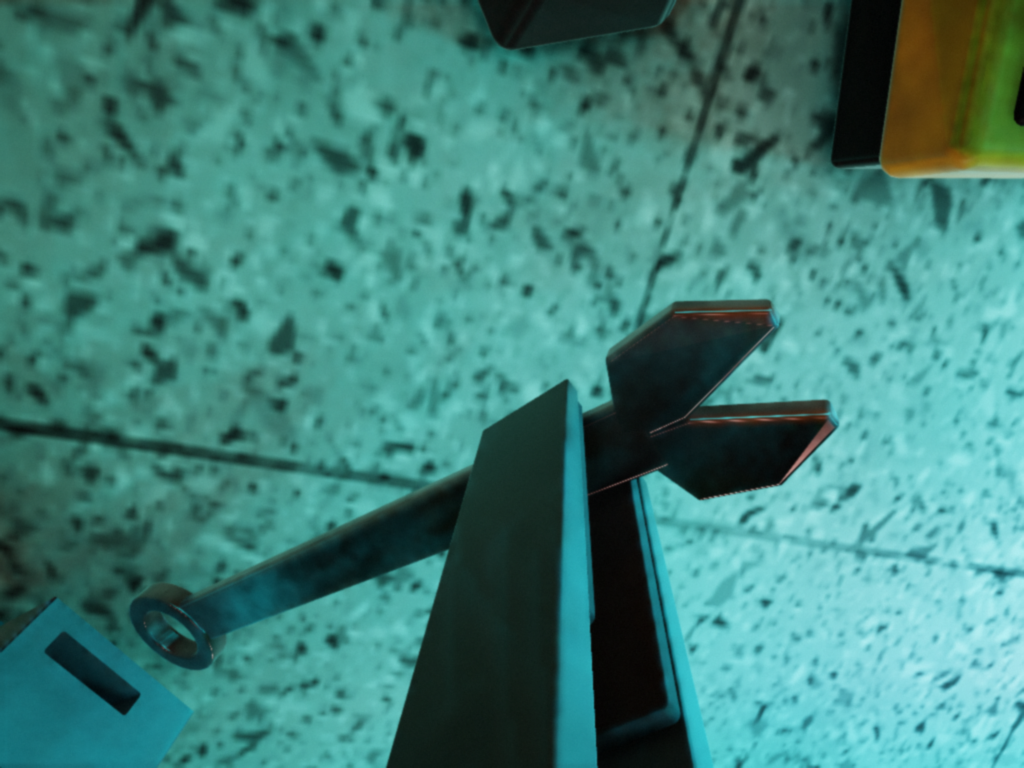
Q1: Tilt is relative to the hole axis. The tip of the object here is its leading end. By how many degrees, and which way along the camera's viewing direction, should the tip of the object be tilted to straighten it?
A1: 5° toward the camera
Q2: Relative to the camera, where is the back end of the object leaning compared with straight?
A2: Toward the camera
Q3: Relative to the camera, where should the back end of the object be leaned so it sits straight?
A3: Away from the camera
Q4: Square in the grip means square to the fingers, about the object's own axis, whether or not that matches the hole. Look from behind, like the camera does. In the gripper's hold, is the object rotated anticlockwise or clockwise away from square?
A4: It's rotated clockwise by 6 degrees.
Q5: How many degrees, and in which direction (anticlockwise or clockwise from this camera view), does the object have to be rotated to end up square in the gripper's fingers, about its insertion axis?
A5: 6°, anticlockwise
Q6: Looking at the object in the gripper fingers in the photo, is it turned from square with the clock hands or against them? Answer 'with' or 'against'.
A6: with
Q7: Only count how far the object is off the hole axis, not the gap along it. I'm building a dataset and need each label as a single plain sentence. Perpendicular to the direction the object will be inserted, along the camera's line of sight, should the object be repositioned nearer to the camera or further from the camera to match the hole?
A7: It should be repositioned nearer to the camera.
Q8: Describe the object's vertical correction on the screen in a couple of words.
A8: Move it down
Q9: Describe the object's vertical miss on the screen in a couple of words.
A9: Too far up
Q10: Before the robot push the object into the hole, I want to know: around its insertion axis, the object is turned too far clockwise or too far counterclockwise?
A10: Too far clockwise
